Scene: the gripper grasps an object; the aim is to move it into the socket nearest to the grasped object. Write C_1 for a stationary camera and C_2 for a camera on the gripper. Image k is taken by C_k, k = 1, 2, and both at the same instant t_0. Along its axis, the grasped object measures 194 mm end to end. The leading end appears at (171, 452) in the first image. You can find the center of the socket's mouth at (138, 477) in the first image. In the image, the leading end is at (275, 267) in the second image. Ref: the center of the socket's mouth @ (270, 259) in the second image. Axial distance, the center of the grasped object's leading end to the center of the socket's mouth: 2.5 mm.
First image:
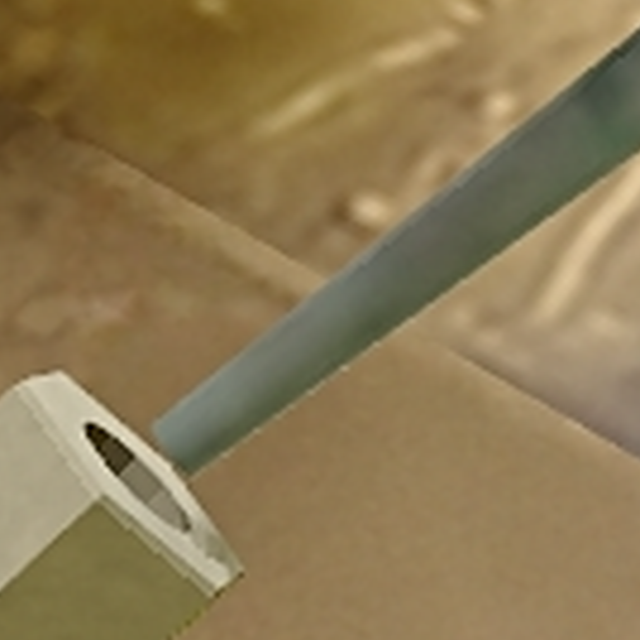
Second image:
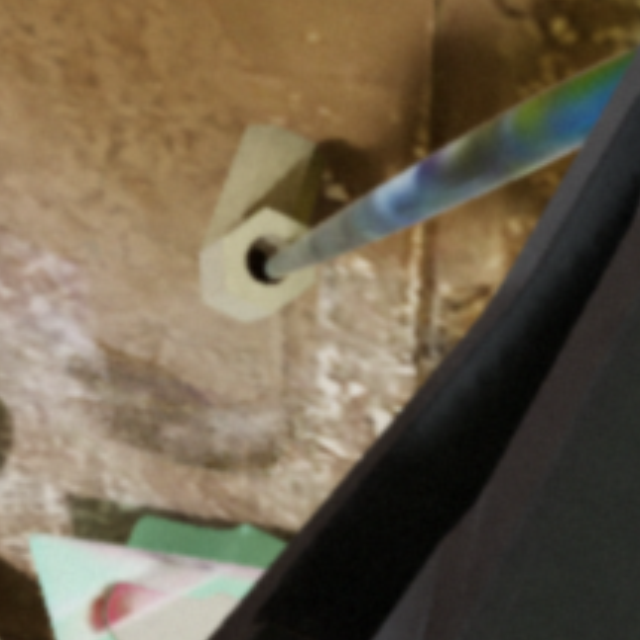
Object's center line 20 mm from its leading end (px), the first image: (472, 217)
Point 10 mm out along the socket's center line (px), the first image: (275, 348)
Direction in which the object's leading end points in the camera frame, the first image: [-0.79, 0.61, -0.03]
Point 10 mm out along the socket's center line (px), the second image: (280, 254)
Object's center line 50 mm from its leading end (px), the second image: (365, 222)
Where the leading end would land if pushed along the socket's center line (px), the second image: (272, 268)
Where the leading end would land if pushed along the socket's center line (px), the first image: (136, 484)
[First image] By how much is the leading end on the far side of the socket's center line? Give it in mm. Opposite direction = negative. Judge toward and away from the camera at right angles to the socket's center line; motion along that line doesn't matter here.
-1.6
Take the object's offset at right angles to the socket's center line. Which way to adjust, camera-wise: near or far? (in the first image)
Far.
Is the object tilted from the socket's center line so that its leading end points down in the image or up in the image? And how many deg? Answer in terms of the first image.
Up, 5°
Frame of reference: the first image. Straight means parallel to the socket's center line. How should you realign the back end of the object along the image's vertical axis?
Tilt it up
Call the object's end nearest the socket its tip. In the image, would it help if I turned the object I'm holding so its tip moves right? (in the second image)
Yes
